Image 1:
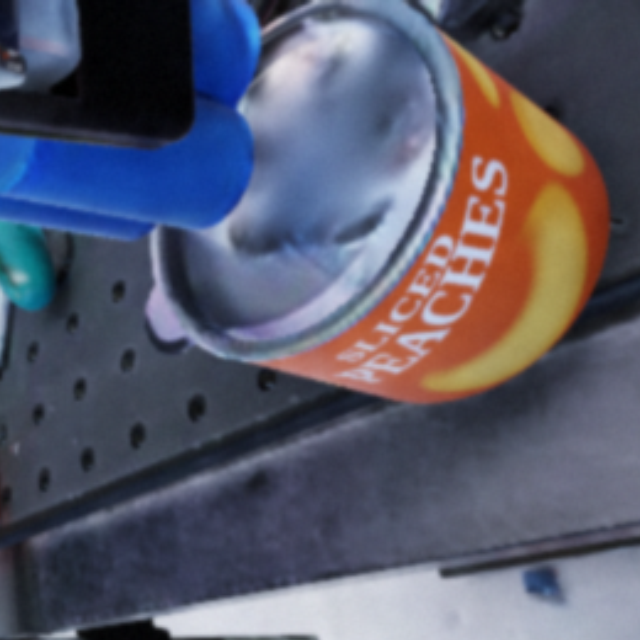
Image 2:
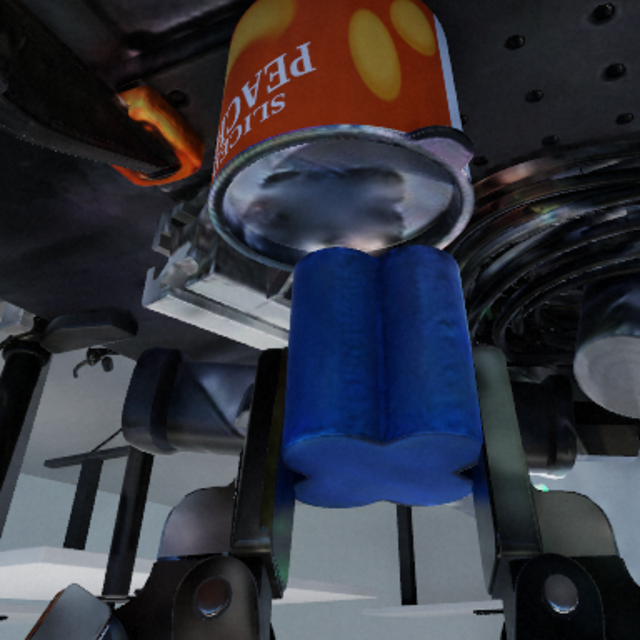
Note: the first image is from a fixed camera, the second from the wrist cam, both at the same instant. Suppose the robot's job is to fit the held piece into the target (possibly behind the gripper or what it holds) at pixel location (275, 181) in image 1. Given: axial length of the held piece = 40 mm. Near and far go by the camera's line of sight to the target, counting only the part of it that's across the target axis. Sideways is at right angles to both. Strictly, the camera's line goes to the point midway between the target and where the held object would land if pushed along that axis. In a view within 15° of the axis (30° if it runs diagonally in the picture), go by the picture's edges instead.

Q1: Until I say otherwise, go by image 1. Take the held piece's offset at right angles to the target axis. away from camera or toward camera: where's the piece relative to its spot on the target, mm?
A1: away from camera, 9 mm

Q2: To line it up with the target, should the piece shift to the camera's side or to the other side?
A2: the camera's side

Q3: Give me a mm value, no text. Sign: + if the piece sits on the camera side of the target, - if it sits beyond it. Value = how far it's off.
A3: -9

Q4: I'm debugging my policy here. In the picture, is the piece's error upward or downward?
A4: Upward

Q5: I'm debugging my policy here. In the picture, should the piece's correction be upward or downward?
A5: Downward

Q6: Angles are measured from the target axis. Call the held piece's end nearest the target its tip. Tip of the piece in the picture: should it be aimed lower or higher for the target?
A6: lower

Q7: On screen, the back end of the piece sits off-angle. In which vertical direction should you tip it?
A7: Up

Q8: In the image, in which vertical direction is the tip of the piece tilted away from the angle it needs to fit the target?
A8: Up
